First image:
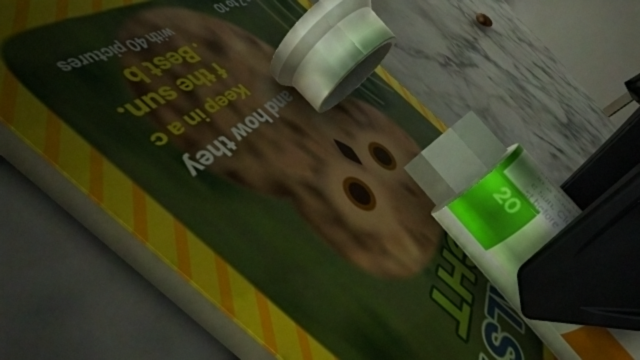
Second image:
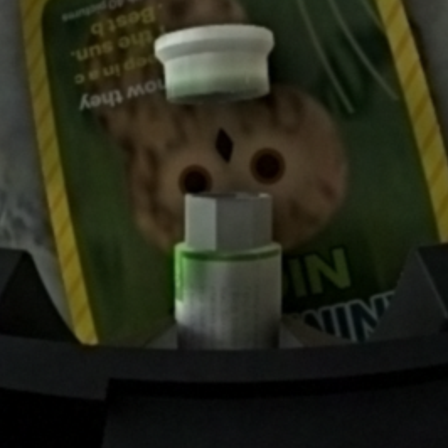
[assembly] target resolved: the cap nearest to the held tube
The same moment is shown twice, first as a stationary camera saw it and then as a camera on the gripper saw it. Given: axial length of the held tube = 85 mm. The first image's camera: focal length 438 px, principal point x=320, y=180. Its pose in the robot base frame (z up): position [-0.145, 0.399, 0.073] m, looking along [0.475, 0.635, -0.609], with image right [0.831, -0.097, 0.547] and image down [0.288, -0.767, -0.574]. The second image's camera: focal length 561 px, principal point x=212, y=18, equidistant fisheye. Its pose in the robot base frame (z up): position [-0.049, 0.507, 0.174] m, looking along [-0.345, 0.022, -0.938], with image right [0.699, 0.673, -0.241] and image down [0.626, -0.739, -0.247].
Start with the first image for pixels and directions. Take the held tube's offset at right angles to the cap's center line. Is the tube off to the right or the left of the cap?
It's off to the right.

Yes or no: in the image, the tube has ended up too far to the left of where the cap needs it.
No

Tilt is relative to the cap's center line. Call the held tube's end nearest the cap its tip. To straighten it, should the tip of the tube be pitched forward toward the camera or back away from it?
The tip should be pitched forward toward the camera.

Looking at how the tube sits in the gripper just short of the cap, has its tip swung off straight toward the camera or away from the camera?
Its tip has swung 4° away from the camera.

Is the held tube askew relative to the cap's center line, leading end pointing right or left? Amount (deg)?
right, 1°

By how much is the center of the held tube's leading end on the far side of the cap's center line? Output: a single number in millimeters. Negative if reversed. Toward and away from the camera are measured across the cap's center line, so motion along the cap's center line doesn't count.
0

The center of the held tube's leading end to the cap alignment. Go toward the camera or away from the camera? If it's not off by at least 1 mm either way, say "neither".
neither
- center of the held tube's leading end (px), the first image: x=437, y=139
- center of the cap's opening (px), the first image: x=357, y=76
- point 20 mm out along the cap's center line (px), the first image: x=406, y=130
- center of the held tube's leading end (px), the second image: x=227, y=195
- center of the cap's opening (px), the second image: x=218, y=97
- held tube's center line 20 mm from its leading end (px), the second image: x=227, y=267
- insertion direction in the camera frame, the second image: [-0.08, -0.97, 0.24]
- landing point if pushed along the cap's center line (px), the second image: x=219, y=95
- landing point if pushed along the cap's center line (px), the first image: x=368, y=65
